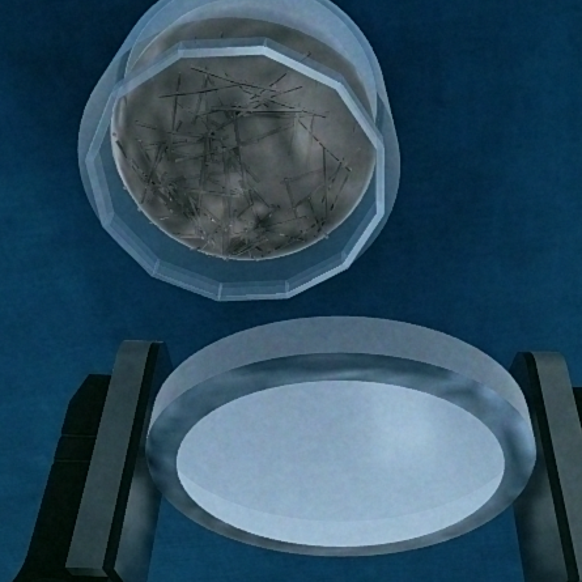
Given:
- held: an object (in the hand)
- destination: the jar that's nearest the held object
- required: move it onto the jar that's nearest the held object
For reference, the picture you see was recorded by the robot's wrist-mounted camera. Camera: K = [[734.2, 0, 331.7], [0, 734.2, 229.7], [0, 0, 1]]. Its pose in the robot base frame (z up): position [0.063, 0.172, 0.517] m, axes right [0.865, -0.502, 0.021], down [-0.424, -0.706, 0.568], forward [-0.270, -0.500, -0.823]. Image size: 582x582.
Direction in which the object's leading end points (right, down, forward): [0.01, -0.68, 0.73]
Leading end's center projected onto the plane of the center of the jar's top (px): (335, 300)
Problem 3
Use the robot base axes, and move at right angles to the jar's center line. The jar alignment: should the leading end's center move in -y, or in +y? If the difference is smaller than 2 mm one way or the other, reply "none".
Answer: +y
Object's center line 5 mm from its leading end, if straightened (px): (341, 461)
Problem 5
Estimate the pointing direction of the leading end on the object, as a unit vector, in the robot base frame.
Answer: [0.10, 0.11, -0.99]
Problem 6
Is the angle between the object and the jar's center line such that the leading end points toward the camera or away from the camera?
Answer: Toward
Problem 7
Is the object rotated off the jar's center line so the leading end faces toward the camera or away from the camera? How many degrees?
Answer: 9 deg toward
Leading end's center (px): (340, 436)
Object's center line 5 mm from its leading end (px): (340, 464)
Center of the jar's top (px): (238, 188)
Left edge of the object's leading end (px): (153, 427)
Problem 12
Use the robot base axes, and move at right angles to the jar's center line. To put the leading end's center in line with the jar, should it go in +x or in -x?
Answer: -x
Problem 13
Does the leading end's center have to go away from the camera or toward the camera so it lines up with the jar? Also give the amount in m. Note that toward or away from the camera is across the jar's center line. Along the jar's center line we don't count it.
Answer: 0.0258 m toward
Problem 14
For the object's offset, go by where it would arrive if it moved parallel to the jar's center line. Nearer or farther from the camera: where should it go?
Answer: nearer
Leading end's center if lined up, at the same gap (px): (218, 314)
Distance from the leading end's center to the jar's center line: 0.0324 m
